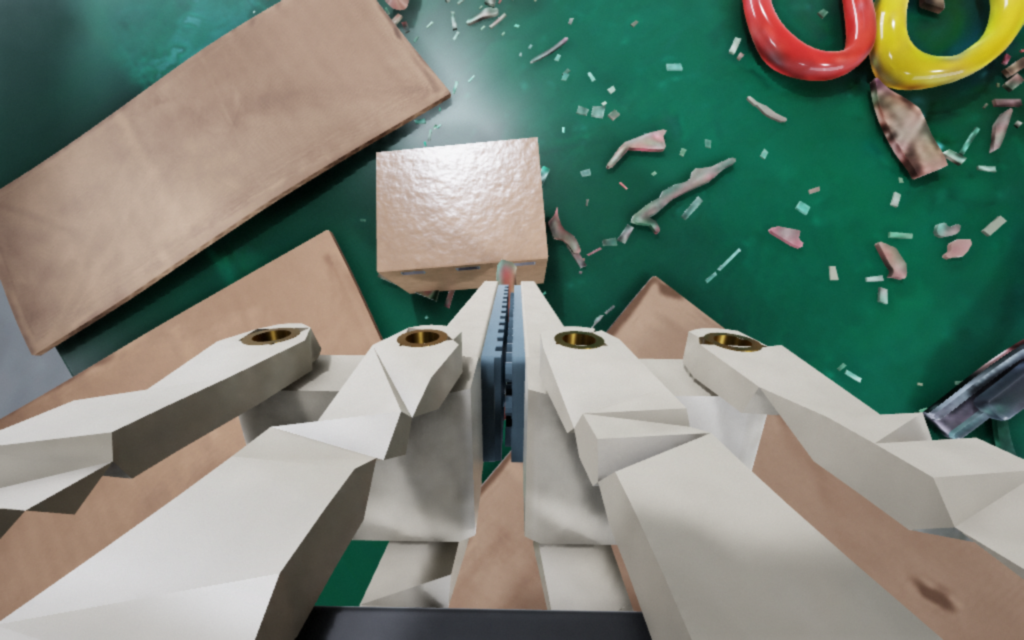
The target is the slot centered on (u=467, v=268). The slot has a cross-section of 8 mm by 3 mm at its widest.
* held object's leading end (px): (505, 260)
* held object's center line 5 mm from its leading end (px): (506, 274)
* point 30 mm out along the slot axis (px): (472, 350)
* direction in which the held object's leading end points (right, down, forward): [-0.05, -0.97, 0.24]
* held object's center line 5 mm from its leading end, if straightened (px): (506, 274)
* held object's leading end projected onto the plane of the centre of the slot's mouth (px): (505, 256)
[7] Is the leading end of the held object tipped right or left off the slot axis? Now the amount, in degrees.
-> 1° right
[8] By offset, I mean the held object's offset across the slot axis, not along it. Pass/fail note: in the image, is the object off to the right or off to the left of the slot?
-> Off to the right
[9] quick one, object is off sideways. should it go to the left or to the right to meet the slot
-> to the left
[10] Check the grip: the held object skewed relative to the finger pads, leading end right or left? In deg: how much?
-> 3° left
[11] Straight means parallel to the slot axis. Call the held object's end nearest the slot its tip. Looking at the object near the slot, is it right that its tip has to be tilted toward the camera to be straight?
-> Yes
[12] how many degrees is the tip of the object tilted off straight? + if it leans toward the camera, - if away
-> -5°
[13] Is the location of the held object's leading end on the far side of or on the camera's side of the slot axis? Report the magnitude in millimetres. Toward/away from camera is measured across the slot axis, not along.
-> 11.4 mm to the camera's side
